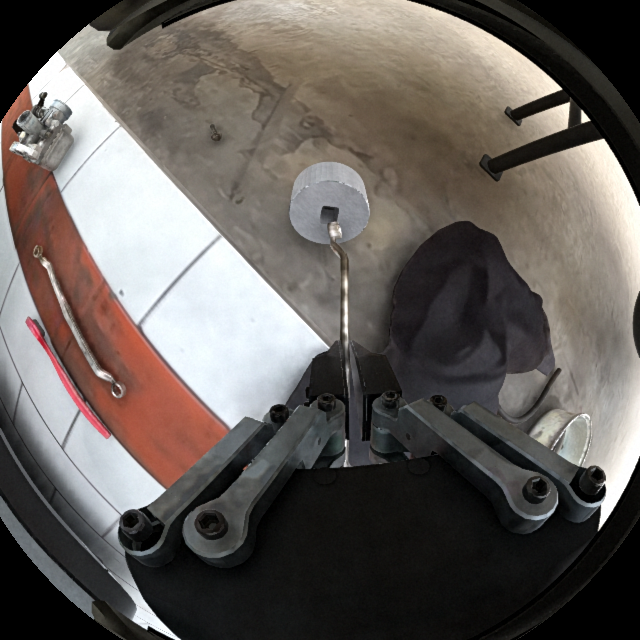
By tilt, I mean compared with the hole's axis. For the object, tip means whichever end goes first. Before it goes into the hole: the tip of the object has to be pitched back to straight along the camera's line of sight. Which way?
Away from the lens

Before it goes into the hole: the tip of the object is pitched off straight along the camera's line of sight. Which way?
Toward the lens

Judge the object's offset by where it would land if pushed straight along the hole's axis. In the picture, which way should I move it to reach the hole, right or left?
left

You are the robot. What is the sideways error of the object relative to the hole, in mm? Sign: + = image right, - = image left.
+2.9 mm

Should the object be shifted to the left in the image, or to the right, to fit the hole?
It should be shifted to the left.

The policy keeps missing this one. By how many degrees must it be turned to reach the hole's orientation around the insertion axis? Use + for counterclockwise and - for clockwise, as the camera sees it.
-23°

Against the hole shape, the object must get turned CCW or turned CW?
CW

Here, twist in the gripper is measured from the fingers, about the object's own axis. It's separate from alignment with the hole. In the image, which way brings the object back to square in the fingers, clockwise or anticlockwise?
clockwise

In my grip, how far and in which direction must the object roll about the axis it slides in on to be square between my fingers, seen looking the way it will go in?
13° clockwise

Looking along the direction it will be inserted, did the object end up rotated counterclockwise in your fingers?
Yes
